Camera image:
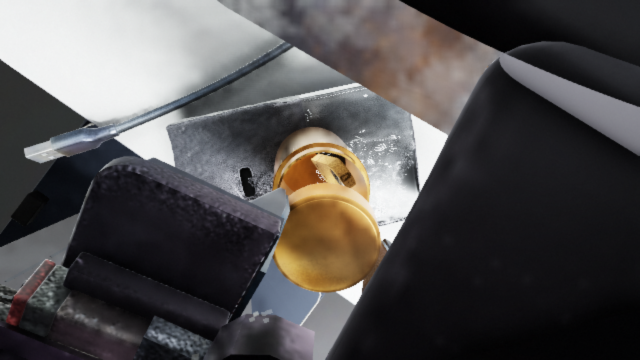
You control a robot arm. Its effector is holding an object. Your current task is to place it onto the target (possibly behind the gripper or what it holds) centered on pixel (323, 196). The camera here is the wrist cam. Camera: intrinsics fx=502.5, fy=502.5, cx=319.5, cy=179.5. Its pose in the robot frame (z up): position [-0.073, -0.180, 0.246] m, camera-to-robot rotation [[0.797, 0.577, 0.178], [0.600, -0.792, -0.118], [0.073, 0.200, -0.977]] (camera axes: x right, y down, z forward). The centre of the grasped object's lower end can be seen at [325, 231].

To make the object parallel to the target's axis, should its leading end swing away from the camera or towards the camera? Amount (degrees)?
8 degrees away
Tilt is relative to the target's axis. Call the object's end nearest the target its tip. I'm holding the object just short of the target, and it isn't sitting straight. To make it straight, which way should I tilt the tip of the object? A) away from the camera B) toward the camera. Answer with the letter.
A
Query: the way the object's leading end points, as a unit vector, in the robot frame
[-0.04, 0.17, -0.98]
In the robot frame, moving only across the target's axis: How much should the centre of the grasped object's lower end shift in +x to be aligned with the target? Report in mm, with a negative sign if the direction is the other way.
-6.2
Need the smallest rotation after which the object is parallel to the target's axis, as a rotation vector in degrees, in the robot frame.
[-10, -2, 0]
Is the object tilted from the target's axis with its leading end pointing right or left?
right
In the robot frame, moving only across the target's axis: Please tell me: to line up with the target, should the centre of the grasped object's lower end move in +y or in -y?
+y
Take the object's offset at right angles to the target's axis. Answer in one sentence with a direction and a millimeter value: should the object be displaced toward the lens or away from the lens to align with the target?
It should be displaced 9.7 mm toward the lens.
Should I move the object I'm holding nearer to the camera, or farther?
I should move it nearer.
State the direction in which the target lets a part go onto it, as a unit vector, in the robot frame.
[0.00, 0.00, -1.00]
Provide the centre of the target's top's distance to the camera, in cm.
16.4 cm
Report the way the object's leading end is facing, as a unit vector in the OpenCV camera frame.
[0.00, -0.36, 0.93]
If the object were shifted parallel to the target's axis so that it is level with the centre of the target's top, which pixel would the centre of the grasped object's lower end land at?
[323, 226]
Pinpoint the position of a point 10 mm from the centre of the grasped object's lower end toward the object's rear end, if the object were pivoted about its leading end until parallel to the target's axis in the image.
[328, 241]
